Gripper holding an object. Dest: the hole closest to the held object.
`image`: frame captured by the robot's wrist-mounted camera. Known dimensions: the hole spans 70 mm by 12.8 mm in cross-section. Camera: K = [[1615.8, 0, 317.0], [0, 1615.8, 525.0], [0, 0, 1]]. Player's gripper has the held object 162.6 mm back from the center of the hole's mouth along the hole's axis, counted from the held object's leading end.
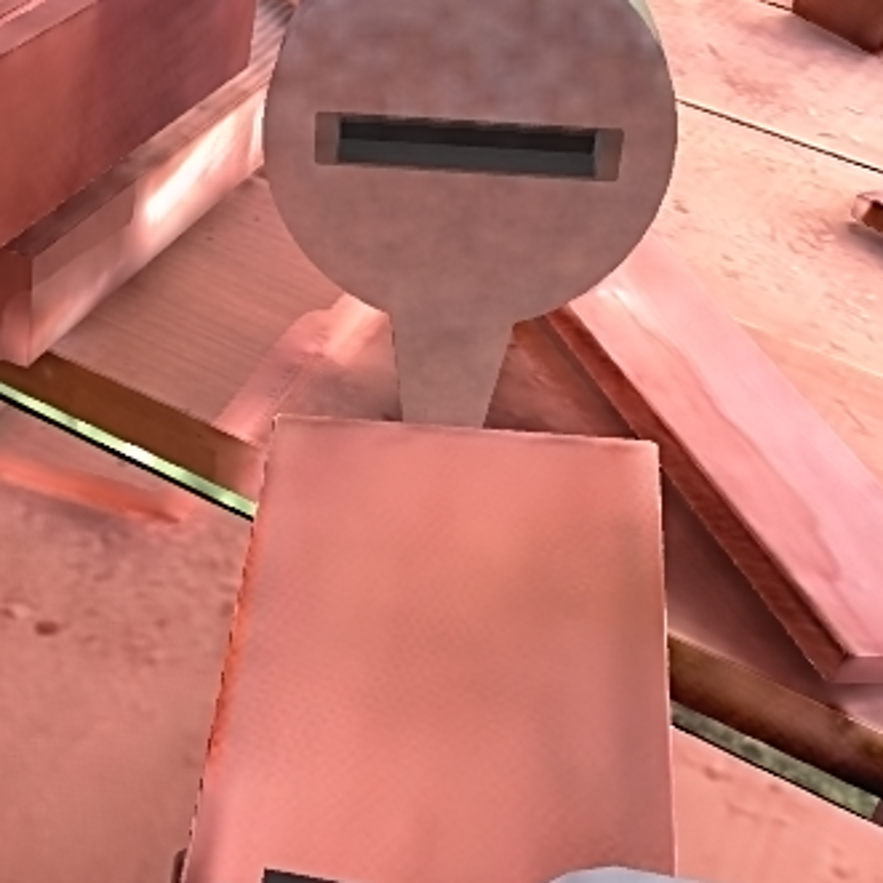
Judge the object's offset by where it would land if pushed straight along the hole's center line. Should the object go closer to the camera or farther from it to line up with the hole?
Farther

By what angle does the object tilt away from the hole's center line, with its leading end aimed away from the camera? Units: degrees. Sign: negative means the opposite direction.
-5

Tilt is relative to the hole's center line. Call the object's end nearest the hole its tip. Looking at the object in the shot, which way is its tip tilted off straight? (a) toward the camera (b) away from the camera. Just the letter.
a

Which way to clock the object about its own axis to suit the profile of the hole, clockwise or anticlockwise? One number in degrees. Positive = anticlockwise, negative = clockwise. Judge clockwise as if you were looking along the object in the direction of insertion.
0

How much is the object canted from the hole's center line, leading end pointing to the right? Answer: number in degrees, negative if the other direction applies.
1
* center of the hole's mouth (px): (467, 146)
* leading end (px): (462, 448)
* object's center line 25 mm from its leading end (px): (458, 539)
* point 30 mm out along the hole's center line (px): (466, 194)
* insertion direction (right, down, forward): [0.08, -0.58, 0.81]
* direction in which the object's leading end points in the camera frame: [0.10, -0.65, 0.75]
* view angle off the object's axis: 38 deg
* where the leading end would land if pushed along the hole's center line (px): (469, 110)
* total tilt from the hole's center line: 5 deg
